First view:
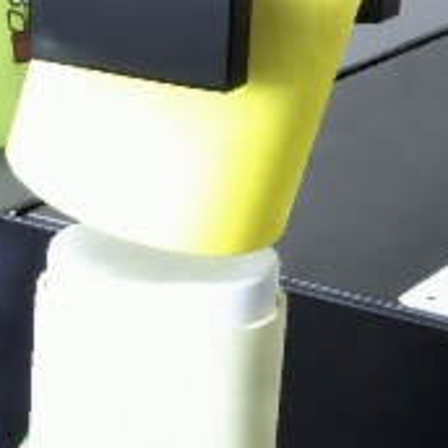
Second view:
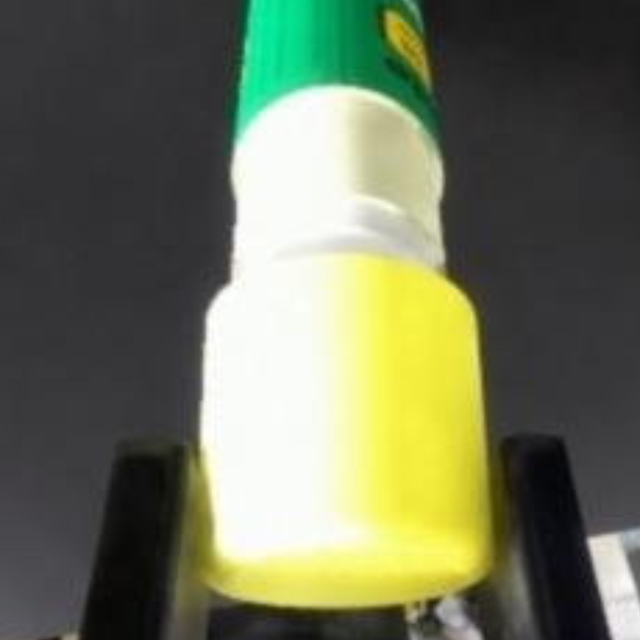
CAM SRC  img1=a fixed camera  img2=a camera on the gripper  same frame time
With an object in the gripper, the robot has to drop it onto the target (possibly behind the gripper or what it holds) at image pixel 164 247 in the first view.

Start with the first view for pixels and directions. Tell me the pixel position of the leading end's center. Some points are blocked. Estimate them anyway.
[145, 186]

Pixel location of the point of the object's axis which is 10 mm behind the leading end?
[171, 101]

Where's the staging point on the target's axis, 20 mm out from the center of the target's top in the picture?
[176, 65]

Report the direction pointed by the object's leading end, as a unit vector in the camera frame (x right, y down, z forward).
[-0.25, 0.87, 0.41]

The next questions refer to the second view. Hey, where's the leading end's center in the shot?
[343, 333]

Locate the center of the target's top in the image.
[340, 311]

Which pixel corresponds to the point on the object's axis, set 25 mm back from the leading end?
[346, 541]

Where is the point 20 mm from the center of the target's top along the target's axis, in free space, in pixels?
[342, 441]

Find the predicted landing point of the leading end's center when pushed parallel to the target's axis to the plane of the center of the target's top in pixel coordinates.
[342, 295]

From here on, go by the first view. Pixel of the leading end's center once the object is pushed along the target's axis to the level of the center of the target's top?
[142, 242]

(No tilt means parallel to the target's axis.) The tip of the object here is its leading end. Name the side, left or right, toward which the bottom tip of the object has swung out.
left

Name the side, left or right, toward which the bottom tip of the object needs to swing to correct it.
right

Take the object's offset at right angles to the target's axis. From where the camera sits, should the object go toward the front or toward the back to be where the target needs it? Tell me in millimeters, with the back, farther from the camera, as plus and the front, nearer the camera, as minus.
-1 mm

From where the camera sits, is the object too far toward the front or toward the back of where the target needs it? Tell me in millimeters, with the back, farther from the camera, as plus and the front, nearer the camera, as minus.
+1 mm
